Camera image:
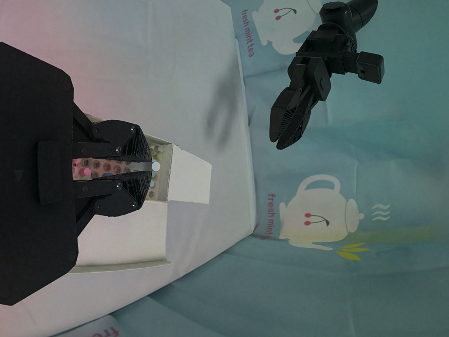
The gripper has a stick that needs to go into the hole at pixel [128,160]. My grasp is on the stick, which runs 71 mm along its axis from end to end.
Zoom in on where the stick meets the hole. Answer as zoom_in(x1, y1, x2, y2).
zoom_in(90, 90, 190, 190)
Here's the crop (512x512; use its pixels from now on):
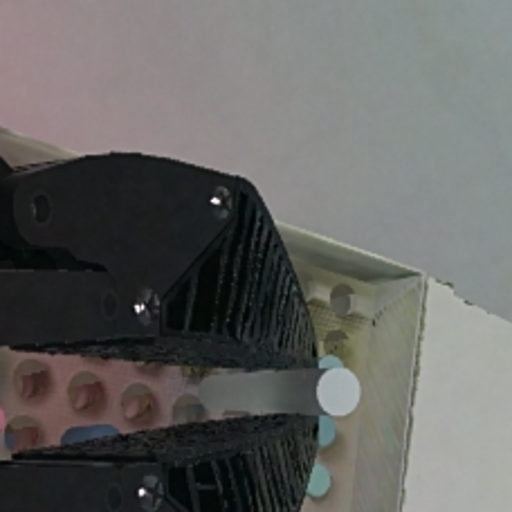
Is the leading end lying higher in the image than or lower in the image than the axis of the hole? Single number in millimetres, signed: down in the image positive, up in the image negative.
+7.9
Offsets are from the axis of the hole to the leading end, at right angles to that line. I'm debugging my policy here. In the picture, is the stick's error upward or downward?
Downward
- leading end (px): (212, 392)
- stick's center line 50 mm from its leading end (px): (293, 391)
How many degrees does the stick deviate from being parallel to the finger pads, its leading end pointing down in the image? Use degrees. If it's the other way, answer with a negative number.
0
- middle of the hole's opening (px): (195, 360)
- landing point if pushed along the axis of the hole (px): (199, 394)
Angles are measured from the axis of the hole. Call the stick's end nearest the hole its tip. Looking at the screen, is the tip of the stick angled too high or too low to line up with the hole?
Too high
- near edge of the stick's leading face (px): (196, 394)
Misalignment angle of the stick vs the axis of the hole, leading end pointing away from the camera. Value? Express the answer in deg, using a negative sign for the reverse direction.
+10
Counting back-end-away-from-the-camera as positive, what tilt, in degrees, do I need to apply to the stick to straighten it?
10 degrees
